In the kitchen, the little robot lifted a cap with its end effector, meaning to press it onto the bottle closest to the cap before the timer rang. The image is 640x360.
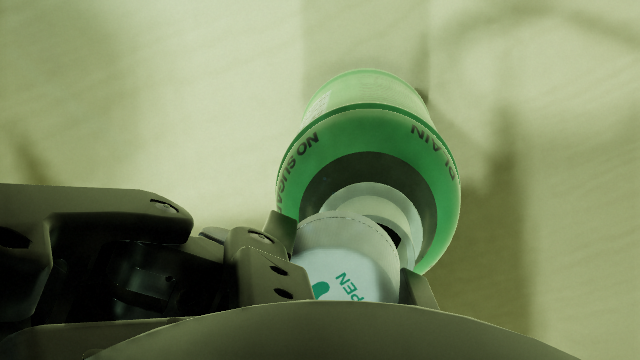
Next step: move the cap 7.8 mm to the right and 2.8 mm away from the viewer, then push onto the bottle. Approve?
No. Swing the cap's rear end 2° to the right and 5° toward the viewer, pivoting on its leading end. Then make that move, and guide it straight on.
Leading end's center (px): [338, 266]
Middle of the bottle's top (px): [368, 259]
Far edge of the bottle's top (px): [367, 302]
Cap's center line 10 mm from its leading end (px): [335, 284]
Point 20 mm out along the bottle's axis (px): [369, 288]
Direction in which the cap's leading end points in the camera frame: [0.10, -0.32, 0.94]
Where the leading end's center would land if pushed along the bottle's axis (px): [340, 248]
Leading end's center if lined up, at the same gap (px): [369, 278]
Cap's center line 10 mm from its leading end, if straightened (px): [337, 281]
